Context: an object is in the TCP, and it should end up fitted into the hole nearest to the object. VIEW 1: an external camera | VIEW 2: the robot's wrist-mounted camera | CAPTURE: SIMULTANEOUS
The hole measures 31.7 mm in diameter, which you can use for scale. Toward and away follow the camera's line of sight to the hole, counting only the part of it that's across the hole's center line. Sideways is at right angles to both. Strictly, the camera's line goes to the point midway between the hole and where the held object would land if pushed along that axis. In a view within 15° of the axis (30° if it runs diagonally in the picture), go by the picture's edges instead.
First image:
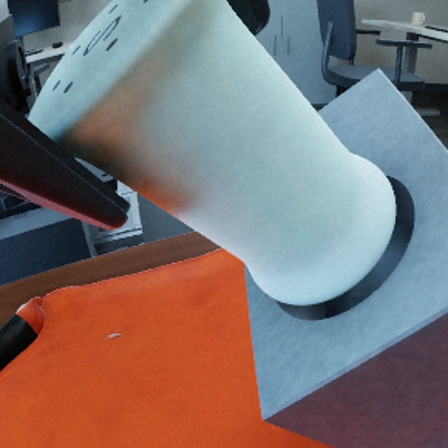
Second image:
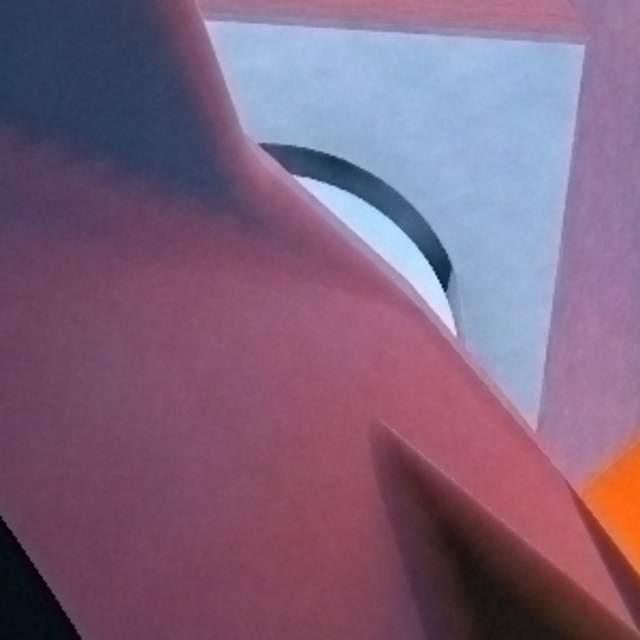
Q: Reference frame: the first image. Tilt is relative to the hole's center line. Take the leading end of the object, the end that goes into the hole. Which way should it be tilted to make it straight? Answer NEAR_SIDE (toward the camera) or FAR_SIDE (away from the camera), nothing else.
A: NEAR_SIDE

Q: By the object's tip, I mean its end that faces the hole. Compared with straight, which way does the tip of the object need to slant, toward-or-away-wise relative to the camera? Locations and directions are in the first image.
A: Toward the camera

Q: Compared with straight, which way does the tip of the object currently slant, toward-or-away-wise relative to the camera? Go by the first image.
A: Away from the camera
